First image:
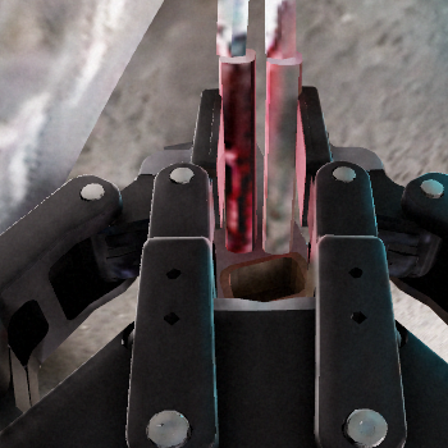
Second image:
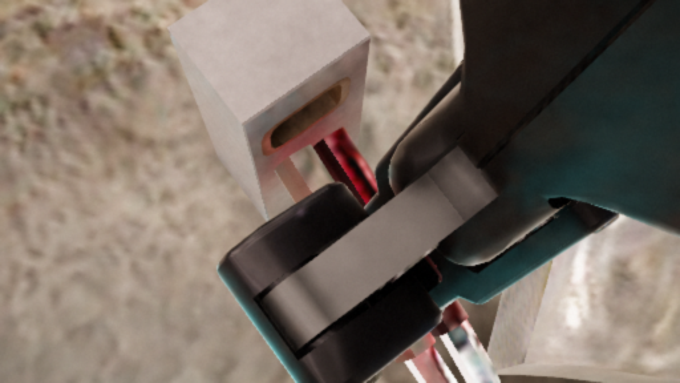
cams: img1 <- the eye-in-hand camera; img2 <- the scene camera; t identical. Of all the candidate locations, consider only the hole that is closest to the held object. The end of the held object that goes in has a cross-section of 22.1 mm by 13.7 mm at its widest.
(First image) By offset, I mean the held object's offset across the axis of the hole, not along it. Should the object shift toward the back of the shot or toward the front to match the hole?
Toward the front
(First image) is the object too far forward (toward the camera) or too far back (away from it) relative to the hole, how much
too far back, 14.0 mm
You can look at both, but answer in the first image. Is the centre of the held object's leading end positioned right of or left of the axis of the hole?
left
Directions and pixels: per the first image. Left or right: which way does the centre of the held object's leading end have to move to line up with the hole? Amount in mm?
2.8 mm right
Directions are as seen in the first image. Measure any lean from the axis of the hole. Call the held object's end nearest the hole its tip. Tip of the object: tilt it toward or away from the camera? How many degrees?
Away, 12.0°
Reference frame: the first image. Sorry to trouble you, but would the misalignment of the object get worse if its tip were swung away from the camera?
No
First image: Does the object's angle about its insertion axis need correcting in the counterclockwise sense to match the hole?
Yes.
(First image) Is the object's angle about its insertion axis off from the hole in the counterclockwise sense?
No.
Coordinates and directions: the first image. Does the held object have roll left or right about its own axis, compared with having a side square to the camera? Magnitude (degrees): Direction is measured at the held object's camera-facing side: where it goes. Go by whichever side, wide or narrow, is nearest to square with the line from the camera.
0.2° left
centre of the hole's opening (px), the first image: (267, 280)
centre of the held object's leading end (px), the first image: (259, 241)
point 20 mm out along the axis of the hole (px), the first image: (268, 241)
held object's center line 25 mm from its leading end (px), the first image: (260, 177)
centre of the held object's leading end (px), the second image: (308, 147)
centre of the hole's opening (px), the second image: (306, 117)
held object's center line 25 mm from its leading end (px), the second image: (356, 223)
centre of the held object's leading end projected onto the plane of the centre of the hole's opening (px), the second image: (302, 139)
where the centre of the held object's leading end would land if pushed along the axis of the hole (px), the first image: (259, 247)
